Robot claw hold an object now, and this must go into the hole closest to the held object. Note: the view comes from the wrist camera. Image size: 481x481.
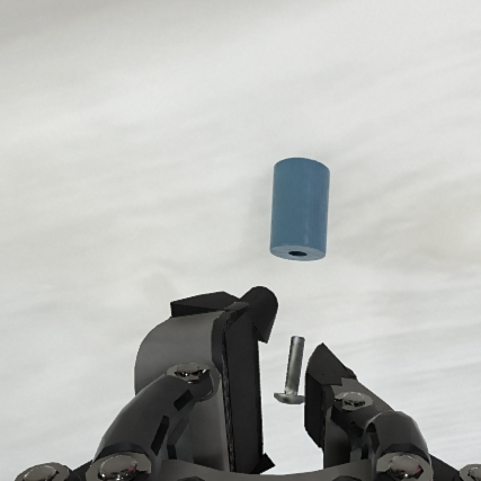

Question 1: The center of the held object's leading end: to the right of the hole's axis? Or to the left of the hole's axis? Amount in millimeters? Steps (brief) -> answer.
Leading end at x=298, y=336, hole at x=297, y=253
Gap along the axis ≈ 28.6 mm
Pushed straight in, it lands at x=302, y=251
Its miss has a component of 4.6 px to the right
Scale that way ≈ 2.95 px/mm
Offset = 4.6 / 2.95 = 1.6 mm
=> Right, 1.6 mm

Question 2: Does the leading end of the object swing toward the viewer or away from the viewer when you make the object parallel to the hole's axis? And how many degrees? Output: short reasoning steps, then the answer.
If it were straight, the object would be seen about 85° from end-on
It's seen about 85° from end-on
Its tail end leans 85 - 85 = 0°
=> 0°

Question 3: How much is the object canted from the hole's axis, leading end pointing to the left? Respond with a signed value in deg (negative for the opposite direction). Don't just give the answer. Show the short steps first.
Leading end at x=298, y=336
20 mm back along its center line: x=290, y=395
If it were straight, that would be at x=295, y=395
The difference has a component of 4.4 px to the left
At about 2.94 px/mm, that's 4.4 / 2.94 = 1.5 mm
Its tail end leans asin(1.5 / 20) = 4° that way, so its leading end points to the right
=> -4

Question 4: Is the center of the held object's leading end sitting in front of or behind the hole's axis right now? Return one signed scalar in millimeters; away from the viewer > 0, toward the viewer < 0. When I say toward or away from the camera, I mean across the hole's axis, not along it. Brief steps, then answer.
Leading end at x=298, y=336, hole at x=297, y=253
Gap along the axis ≈ 28.6 mm
Pushed straight in, it lands at x=302, y=251
Its miss has a component of 2.3 px toward the viewer
Scale that way ≈ 0.8 px/mm
Offset = 2.3 / 0.8 = 2.9 mm
=> -2.9
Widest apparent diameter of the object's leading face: 14 px
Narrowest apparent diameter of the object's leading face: 1 px
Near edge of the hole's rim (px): x=297, y=251
